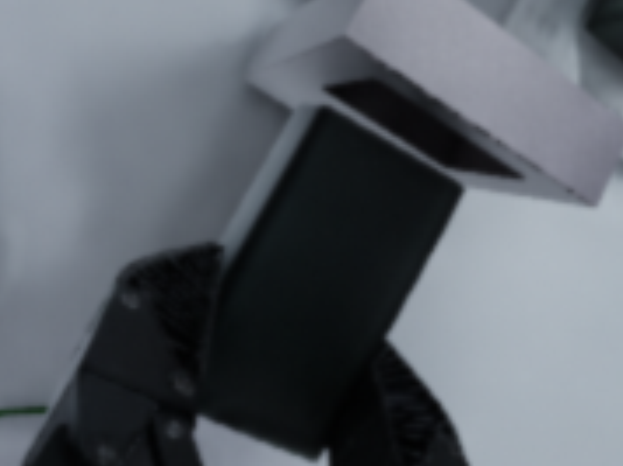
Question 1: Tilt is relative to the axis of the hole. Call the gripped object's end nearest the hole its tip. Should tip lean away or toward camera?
away

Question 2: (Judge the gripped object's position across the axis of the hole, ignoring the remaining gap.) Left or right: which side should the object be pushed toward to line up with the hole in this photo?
right
